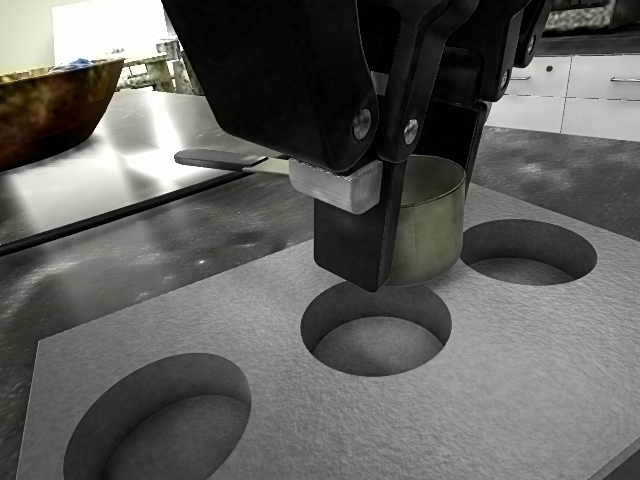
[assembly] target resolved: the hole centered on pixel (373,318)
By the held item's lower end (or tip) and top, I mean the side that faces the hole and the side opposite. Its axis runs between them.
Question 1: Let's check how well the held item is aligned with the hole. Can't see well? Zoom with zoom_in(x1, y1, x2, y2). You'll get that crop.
zoom_in(290, 150, 610, 470)
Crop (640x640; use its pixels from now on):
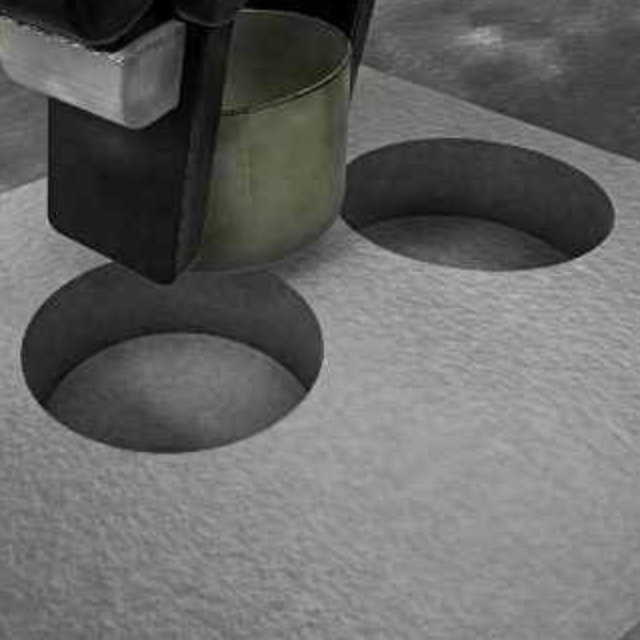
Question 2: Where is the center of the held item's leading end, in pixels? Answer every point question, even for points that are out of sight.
(214, 214)
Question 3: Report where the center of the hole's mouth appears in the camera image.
(167, 336)
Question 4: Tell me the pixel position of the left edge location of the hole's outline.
(22, 342)
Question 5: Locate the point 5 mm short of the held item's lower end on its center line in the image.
(212, 188)
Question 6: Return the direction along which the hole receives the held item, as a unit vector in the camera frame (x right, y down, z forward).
[0.13, 0.87, 0.48]
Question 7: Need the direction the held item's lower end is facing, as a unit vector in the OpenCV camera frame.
[0.15, 0.87, 0.48]
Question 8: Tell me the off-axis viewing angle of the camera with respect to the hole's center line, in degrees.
50°
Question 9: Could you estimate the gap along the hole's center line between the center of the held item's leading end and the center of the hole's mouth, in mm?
4.2 mm
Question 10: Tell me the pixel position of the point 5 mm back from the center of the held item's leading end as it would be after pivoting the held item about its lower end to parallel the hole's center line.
(213, 188)
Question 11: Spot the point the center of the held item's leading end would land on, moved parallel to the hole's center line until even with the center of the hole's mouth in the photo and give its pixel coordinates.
(215, 236)
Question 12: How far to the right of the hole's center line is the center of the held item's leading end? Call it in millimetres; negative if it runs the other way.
8.3
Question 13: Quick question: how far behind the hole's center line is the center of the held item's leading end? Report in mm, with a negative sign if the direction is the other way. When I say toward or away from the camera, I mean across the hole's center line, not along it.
24.7
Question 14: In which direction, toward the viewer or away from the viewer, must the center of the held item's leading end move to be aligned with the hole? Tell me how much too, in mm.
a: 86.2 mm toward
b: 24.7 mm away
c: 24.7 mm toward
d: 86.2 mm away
c
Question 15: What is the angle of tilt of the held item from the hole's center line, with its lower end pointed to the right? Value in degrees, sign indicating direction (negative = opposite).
1
